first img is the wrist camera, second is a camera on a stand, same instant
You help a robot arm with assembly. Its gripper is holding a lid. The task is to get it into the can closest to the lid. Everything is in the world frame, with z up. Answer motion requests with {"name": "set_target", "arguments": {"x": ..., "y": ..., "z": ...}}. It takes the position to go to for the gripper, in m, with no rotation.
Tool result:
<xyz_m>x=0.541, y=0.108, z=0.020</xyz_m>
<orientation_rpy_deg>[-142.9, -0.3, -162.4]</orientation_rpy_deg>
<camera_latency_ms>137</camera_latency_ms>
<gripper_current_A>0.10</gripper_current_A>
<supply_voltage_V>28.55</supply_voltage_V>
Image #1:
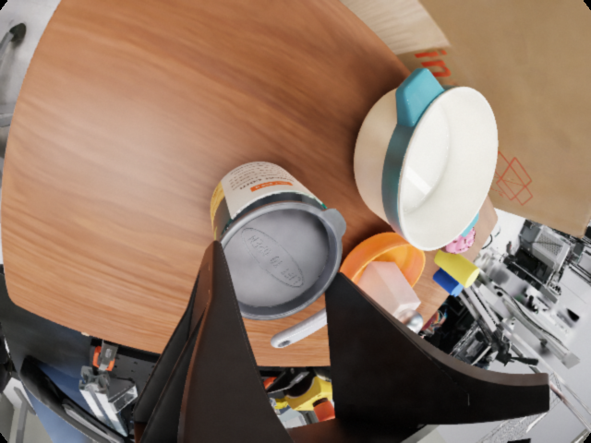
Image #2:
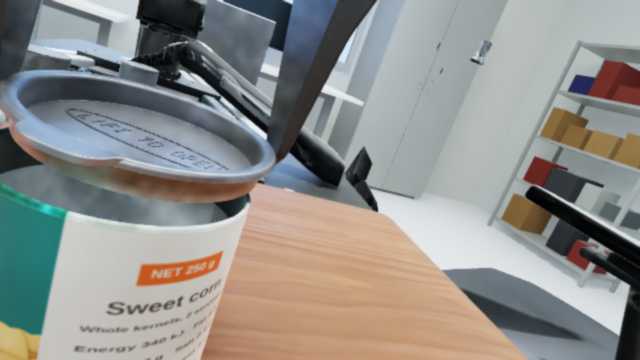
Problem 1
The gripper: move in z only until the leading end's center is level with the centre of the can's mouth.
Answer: {"name": "set_target", "arguments": {"x": 0.541, "y": 0.108, "z": 0.015}}

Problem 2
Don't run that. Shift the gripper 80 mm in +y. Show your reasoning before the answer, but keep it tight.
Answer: Now at x=0.541, y=0.108, z=0.020
Move by x=0.000, y=0.080, z=0.000
x: 0.541 + 0.000 = 0.541
y: 0.108 + 0.080 = 0.188
z: 0.020 + 0.000 = 0.020
Answer: {"name": "set_target", "arguments": {"x": 0.541, "y": 0.188, "z": 0.020}}
